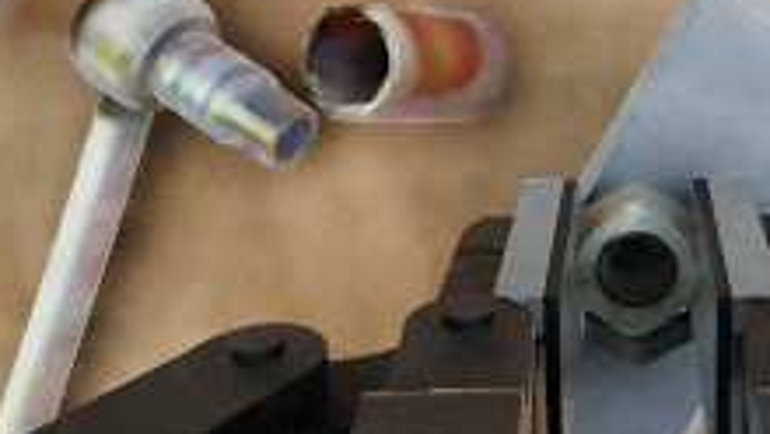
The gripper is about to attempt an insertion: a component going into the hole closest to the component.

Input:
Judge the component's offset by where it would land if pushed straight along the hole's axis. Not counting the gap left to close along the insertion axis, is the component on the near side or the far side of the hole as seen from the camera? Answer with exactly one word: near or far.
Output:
near

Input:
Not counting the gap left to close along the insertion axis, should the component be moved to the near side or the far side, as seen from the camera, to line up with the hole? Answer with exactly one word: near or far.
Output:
far

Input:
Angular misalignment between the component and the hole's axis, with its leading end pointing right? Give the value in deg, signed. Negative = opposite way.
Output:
0
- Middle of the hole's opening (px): (639,306)
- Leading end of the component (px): (635,242)
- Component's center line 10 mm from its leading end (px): (636,269)
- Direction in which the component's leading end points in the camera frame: [0.02, -0.16, 0.99]
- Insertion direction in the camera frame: [0.02, -0.22, 0.98]
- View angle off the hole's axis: 25°
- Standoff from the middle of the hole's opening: 3.9 mm
